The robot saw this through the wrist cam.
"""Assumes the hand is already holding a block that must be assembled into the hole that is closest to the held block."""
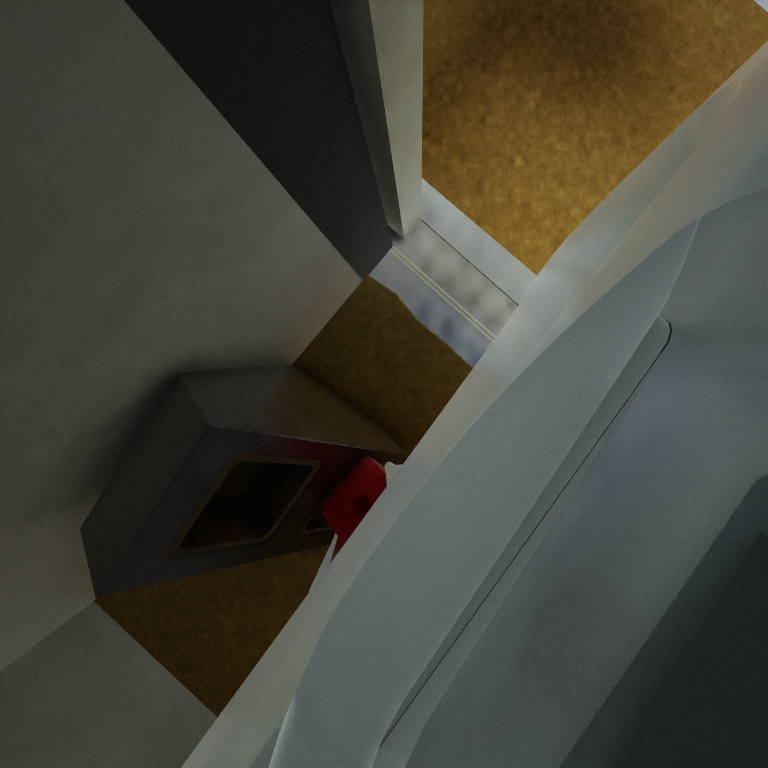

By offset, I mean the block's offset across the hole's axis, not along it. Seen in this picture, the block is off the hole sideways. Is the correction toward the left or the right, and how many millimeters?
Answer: Toward the left, 6.5 mm

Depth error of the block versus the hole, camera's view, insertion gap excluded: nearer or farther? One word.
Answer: nearer

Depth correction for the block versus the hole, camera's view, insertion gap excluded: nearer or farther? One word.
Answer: farther

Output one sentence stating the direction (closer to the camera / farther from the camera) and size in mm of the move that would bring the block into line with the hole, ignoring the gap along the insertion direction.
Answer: Move it 11.8 mm farther from the camera.

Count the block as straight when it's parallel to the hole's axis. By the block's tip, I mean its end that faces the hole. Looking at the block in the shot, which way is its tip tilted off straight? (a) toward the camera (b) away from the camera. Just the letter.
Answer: b

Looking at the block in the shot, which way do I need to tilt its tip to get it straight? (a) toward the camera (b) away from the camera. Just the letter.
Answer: a

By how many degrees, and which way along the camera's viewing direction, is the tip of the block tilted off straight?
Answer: 9.4° away from the camera

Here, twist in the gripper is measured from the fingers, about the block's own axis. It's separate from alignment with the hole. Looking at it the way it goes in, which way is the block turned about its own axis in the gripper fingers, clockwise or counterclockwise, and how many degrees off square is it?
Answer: 6.1° clockwise

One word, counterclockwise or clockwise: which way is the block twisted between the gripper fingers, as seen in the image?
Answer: clockwise

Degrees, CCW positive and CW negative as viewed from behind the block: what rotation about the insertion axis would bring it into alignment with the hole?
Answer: 12.7°

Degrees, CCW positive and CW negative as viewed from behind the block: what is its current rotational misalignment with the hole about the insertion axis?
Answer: -12.7°
